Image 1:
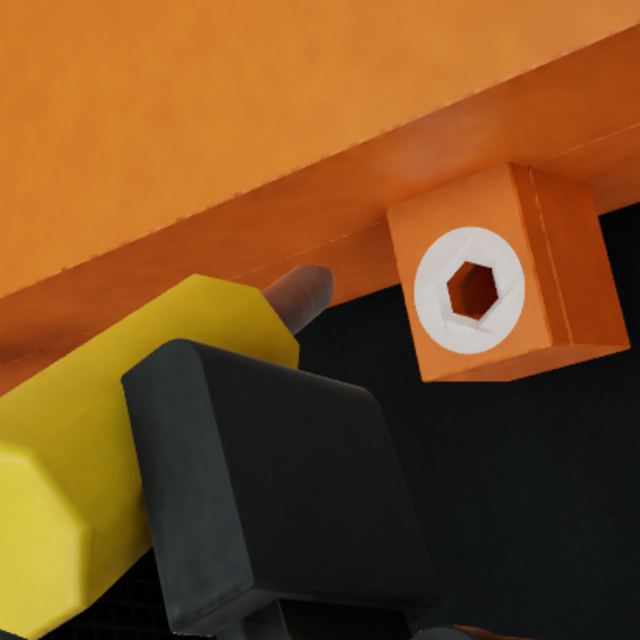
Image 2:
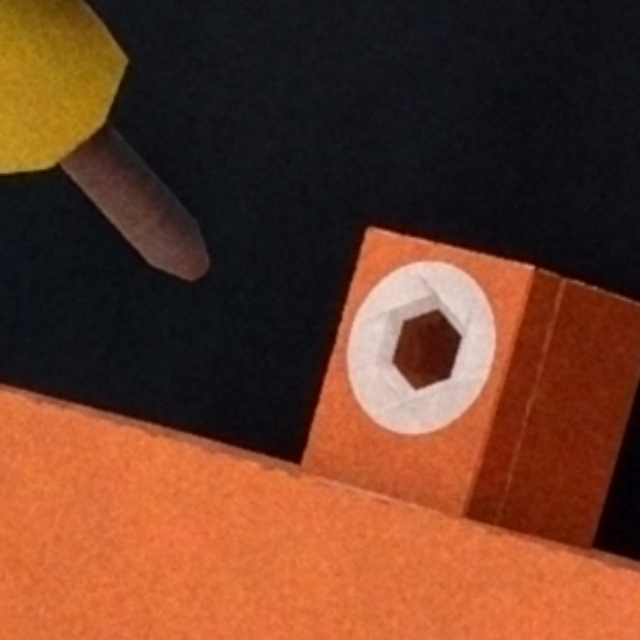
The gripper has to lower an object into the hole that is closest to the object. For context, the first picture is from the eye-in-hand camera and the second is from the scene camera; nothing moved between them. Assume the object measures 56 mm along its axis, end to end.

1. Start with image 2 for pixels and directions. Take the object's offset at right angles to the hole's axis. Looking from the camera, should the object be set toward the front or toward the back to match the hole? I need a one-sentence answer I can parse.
It should be set toward the front.
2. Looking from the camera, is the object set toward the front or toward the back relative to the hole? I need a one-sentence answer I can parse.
It is set toward the back.
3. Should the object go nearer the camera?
Yes
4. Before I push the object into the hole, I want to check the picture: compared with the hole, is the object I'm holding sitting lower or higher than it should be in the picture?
higher
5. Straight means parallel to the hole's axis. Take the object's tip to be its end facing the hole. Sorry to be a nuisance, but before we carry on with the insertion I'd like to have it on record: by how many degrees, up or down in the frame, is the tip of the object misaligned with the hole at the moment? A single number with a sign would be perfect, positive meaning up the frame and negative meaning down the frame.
-23°
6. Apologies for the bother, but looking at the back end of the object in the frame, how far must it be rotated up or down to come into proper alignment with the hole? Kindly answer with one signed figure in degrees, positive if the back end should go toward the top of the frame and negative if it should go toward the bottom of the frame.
-23°
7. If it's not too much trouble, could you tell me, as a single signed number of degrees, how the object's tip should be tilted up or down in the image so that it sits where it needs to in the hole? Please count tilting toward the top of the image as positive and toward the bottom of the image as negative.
+23°
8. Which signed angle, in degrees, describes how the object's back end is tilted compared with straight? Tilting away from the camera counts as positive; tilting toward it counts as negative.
+8°
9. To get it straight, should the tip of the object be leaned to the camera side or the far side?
Lean it 8° to the far side.
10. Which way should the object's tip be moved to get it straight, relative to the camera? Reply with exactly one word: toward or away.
away
